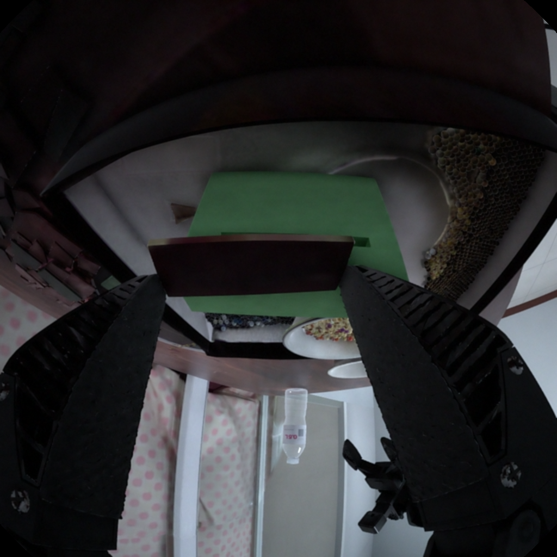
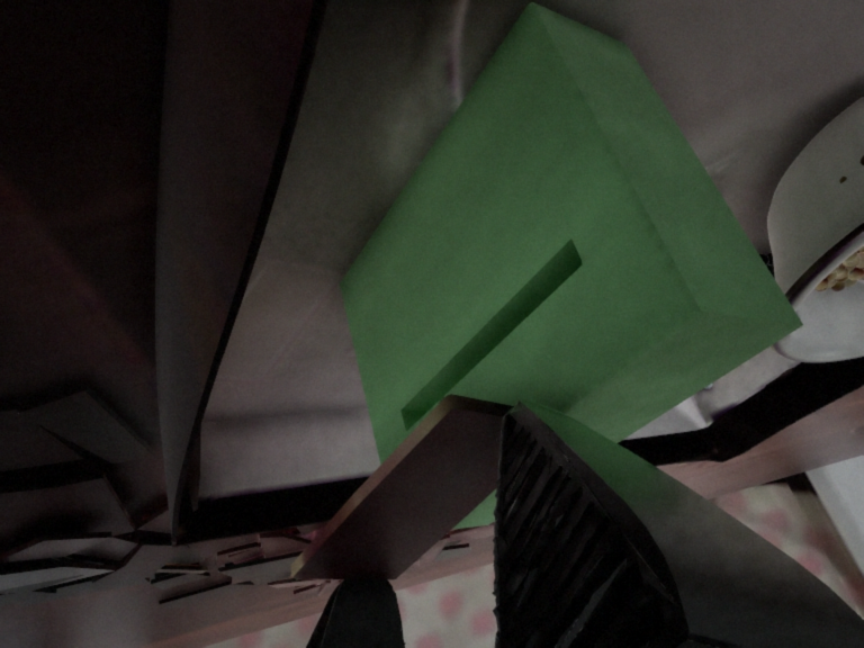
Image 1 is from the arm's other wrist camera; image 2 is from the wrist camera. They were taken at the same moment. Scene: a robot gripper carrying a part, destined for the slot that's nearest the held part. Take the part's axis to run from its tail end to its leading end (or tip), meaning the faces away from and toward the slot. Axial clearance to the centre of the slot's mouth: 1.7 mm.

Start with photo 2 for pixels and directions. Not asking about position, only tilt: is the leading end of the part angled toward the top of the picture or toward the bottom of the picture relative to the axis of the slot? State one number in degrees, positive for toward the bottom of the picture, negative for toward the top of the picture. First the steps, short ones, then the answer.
Leading end at [468, 509]
20 mm back along its center line: [376, 501]
If it were straight, that would be at [375, 518]
The difference has a component of 16.8 px toward the top of the picture
At about 5.9 px/mm, that's 16.8 / 5.9 = 2.8 mm
Its tail end leans asin(2.8 / 20) = 8° that way, so its leading end points toward the bottom of the picture
Answer: +8

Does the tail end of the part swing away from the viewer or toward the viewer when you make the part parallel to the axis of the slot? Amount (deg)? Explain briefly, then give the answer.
Leading end at [468, 509]
20 mm back along its center line: [376, 501]
If it were straight, that would be at [375, 518]
The difference has a component of 0.3 px away from the viewer
At about 2.82 px/mm, that's 0.3 / 2.82 = 0.1 mm
Its tail end leans asin(0.1 / 20) = 0° that way
Answer: 0 deg

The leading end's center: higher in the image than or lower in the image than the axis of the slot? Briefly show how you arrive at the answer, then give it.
Leading end at [468, 509], slot at [476, 349]
Gap along the axis ≈ 1.7 mm
Pushed straight in, it lands at [475, 508]
Its miss has a component of 159.2 px toward the bottom of the picture
Scale that way ≈ 5.2 px/mm
Offset = 159.2 / 5.2 = 30.6 mm
Answer: lower

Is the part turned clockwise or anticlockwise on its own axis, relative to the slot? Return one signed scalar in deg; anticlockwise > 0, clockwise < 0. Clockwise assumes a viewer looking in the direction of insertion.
+7
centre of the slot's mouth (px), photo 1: [295, 238]
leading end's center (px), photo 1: [251, 292]
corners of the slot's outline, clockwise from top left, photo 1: [220, 232], [368, 237], [371, 247], [218, 241]
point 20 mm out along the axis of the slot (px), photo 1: [298, 199]
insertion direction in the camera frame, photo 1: [0.00, 0.56, 0.83]
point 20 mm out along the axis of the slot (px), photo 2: [388, 343]
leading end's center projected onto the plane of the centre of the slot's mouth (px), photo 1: [251, 295]
